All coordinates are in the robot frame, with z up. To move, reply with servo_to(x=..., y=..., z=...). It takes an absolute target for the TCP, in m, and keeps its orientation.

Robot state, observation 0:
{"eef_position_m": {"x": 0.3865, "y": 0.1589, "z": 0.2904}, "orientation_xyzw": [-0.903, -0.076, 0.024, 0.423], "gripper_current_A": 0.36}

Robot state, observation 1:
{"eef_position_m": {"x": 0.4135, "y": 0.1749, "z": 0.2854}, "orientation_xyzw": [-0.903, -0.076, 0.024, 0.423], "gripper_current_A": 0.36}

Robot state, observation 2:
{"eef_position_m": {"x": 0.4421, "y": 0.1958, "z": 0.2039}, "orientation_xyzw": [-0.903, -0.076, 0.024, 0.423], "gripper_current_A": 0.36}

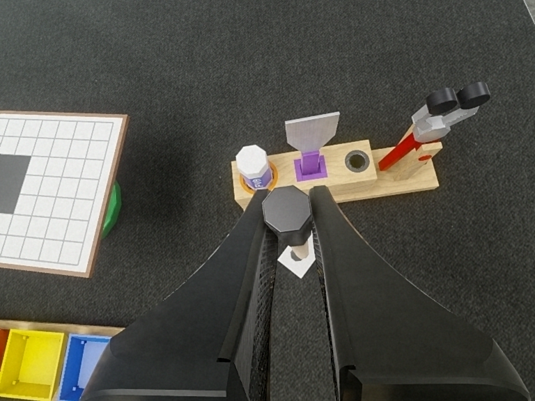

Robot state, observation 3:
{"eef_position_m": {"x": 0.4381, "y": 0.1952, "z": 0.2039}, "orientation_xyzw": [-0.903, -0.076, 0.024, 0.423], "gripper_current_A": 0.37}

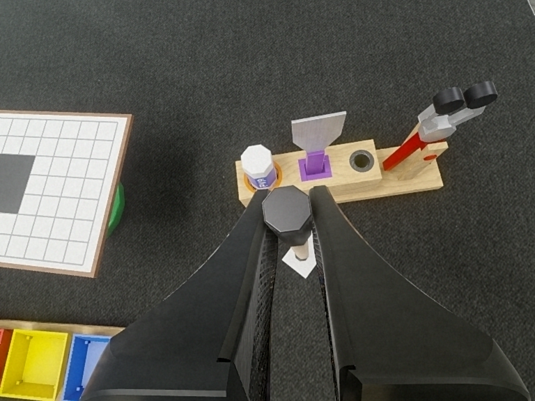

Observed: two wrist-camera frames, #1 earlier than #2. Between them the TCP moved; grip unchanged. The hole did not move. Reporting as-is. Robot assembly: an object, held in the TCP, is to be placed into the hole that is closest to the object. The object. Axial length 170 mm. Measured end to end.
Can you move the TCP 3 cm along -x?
servo_to(x=0.4081, y=0.1952, z=0.2039)
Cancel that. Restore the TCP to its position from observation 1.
servo_to(x=0.4135, y=0.1749, z=0.2854)
